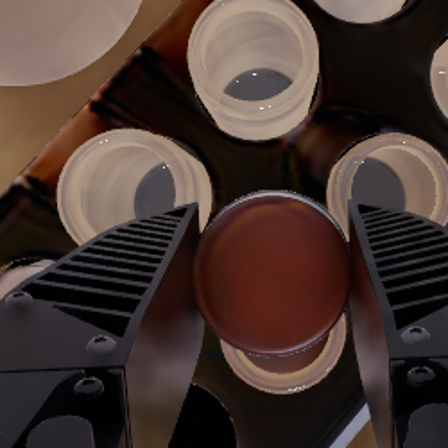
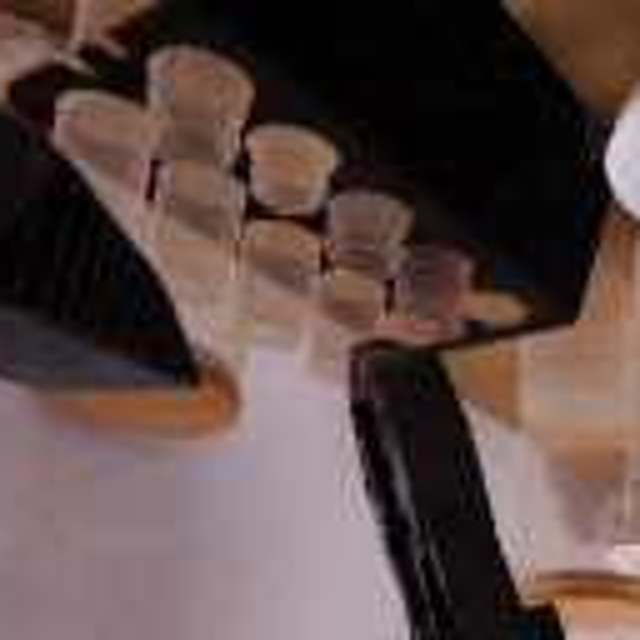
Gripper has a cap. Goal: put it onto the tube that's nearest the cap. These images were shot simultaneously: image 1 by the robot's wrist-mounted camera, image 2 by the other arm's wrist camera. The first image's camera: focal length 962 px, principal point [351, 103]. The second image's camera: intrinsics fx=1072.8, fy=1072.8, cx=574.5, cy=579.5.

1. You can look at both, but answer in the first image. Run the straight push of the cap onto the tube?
Not yet. Swing the cap's rear end 3.4 deg up in the image, pivoting on its leading end. Move the cap 2.0 mm right and 14.1 mm down in the image. Then slide it straight on.
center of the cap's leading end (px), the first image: [274, 267]
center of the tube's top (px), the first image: [283, 331]
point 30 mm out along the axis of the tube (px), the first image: [283, 350]
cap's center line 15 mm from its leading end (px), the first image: [272, 276]
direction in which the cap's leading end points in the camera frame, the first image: [-0.06, 0.06, 1.00]
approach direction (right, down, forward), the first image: [-0.08, 0.12, 0.99]
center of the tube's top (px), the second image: [427, 328]
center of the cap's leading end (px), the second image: [387, 355]
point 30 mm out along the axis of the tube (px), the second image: [420, 400]
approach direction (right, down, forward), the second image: [0.05, -0.97, 0.23]
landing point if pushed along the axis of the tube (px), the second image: [391, 323]
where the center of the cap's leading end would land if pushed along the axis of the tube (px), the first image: [274, 264]
